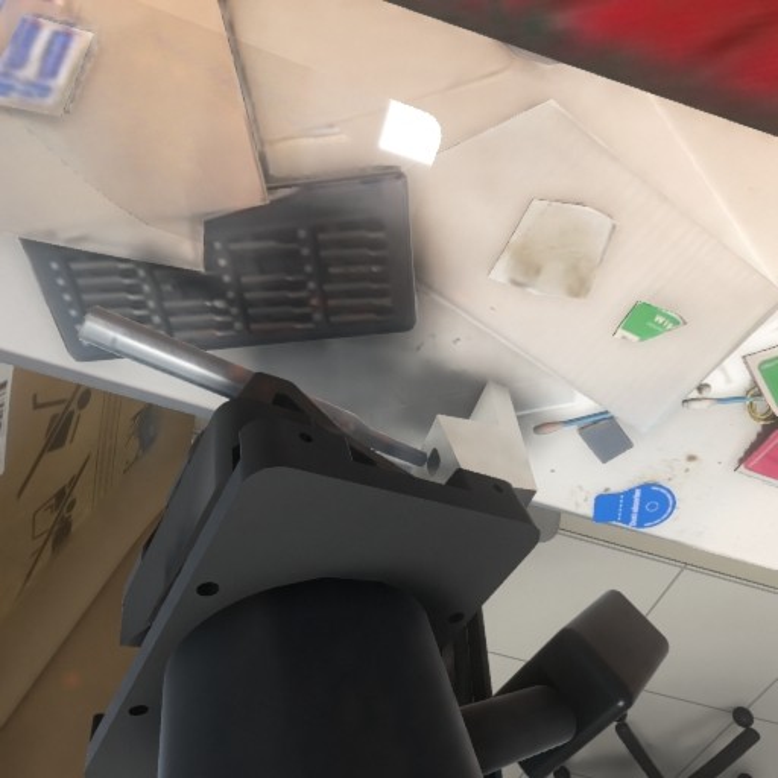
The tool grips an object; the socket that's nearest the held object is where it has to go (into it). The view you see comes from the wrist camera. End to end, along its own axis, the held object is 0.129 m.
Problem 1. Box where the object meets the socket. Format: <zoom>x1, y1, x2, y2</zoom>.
<zoom>330, 390, 490, 550</zoom>
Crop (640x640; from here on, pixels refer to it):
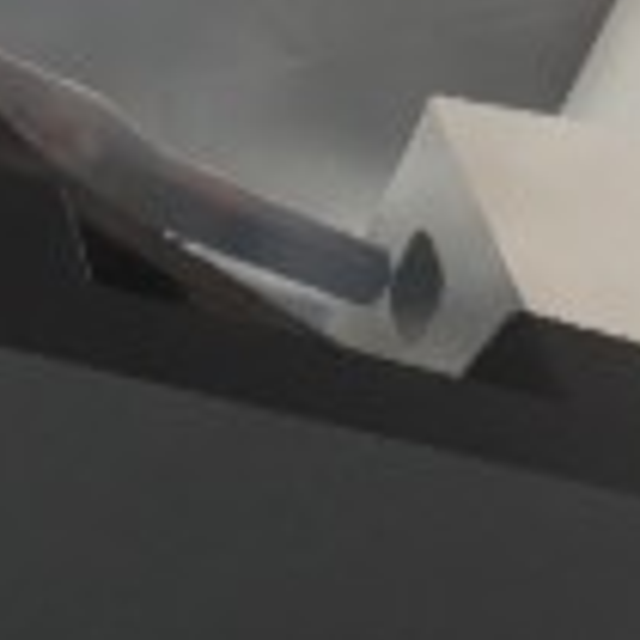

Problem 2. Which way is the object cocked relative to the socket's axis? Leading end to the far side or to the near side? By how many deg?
1° to the near side

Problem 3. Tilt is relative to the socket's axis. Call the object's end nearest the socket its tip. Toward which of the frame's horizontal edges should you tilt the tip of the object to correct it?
Toward the top edge

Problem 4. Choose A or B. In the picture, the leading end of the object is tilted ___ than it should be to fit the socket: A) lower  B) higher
A

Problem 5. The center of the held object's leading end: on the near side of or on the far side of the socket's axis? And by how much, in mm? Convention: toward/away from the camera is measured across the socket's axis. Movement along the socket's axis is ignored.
2 mm to the far side

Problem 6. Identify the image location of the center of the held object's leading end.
[382, 281]

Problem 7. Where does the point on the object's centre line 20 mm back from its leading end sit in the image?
[202, 207]

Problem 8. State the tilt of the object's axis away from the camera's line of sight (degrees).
66

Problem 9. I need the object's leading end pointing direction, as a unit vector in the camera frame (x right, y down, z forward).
[0.87, 0.39, 0.31]

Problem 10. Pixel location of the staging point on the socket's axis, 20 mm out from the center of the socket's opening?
[225, 260]

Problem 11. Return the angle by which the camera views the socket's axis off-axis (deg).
64

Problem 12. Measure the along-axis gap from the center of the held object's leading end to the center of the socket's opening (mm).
3

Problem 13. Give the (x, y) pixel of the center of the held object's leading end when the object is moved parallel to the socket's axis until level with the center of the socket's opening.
[409, 285]
